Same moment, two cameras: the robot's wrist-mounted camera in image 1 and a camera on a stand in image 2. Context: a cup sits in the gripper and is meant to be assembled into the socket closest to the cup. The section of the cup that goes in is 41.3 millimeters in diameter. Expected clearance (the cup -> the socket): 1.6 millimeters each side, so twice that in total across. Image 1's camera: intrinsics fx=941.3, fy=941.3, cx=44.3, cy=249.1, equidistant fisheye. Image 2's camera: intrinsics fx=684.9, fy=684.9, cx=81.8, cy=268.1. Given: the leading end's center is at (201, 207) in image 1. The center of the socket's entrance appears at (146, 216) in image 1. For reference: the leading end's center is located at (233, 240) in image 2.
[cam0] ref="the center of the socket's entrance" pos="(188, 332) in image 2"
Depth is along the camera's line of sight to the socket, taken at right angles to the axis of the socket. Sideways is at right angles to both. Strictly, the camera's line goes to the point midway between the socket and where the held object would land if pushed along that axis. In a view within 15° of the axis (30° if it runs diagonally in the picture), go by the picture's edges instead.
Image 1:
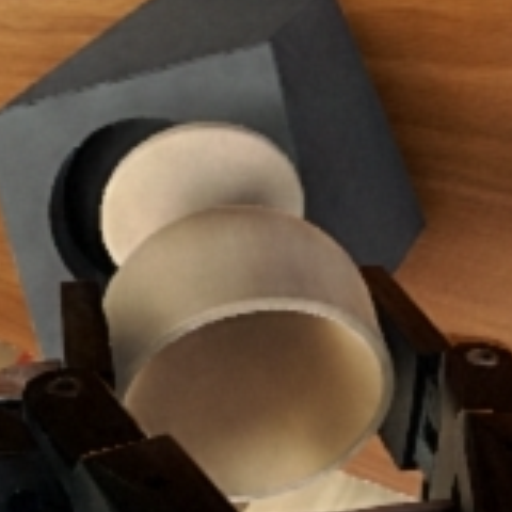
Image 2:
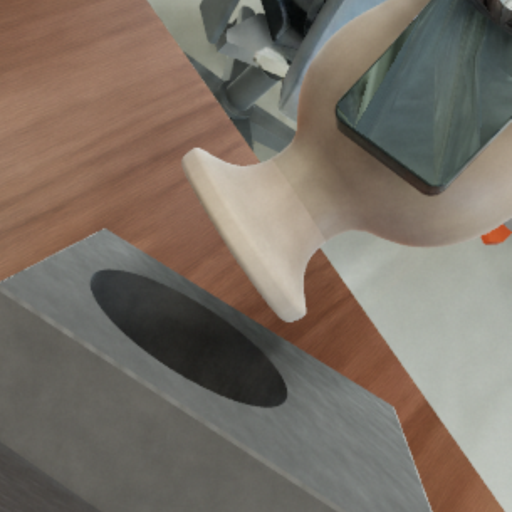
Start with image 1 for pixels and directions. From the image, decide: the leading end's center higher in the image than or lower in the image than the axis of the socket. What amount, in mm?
higher, 5.7 mm

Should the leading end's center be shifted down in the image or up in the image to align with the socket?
down

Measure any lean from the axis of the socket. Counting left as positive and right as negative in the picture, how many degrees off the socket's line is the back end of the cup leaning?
-11°

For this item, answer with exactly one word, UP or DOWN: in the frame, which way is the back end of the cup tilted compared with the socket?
DOWN

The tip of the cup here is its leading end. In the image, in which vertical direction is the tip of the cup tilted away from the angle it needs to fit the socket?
Up
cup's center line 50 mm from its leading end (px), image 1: (245, 379)
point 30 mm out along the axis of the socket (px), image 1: (134, 244)
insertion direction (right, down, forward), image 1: [0.18, -0.22, 0.96]
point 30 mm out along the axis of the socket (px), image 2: (272, 202)
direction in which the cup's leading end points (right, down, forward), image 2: [-0.80, 0.53, 0.28]
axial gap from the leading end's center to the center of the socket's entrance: 17.9 mm
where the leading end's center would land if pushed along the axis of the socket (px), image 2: (189, 309)
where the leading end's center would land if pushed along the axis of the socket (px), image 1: (203, 193)
